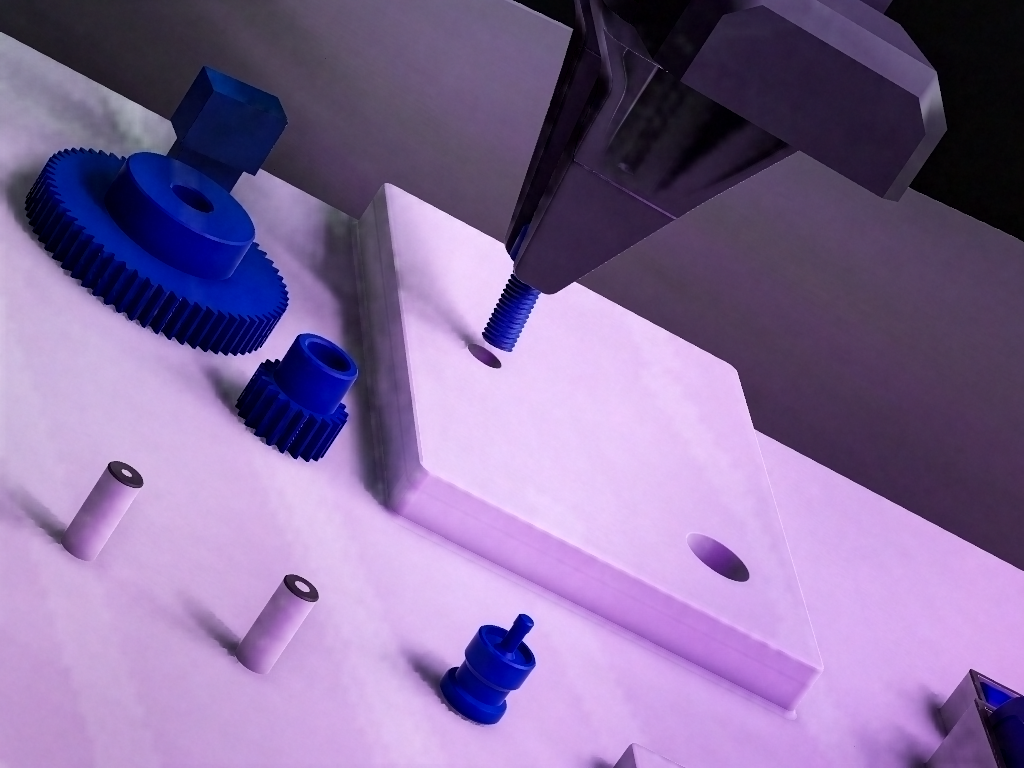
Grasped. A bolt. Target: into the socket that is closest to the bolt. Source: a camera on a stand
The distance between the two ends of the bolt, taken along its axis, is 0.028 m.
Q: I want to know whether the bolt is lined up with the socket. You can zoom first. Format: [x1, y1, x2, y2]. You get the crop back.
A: [420, 270, 540, 390]
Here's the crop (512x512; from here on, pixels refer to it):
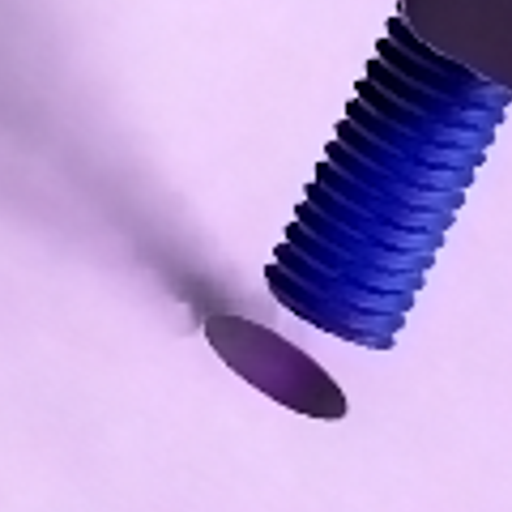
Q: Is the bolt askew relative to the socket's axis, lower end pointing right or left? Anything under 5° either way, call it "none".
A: Right
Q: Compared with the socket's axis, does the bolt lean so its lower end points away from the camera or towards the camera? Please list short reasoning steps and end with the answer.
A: If it were straight, the bolt would be seen about 70° from end-on
It's seen about 73° from end-on
Its tail end leans 73 - 70 = 3° away from the camera, so its lower end points towards the camera
So: Towards
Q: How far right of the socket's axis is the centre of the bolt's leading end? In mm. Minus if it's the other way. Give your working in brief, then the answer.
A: Lower end at [326, 311], socket at [276, 365]
Gap along the axis ≈ 4.0 mm
Pushed straight in, it lands at [287, 369]
Its miss has a component of 11.5 px right
Scale that way ≈ 18.39 px/mm
Offset = 11.5 / 18.39 = 0.6 mm
So: 0.6
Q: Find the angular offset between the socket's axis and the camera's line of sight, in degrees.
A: 70
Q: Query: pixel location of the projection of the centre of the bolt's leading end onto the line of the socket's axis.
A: [315, 307]
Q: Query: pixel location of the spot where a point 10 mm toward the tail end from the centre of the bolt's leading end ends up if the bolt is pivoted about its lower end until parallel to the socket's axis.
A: [424, 168]
